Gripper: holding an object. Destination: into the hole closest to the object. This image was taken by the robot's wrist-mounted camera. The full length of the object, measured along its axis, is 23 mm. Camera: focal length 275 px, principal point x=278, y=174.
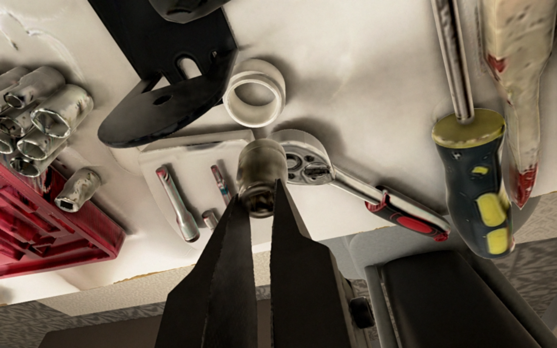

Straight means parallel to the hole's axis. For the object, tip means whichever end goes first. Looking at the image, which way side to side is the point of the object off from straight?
Left
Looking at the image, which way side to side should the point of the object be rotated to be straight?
Right
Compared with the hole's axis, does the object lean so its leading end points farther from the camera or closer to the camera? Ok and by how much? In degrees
Farther, 1°
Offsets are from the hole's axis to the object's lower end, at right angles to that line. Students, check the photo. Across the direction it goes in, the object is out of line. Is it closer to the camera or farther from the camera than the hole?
Farther
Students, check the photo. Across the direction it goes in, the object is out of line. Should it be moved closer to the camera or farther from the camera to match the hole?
Closer
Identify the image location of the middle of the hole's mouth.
x=253, y=104
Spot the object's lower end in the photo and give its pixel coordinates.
x=262, y=159
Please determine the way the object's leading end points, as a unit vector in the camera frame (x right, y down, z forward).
[-0.07, -0.67, 0.74]
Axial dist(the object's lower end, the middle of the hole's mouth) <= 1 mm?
No
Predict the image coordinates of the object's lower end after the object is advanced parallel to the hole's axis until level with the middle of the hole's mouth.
x=265, y=121
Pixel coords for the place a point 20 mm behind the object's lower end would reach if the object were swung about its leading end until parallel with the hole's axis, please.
x=259, y=198
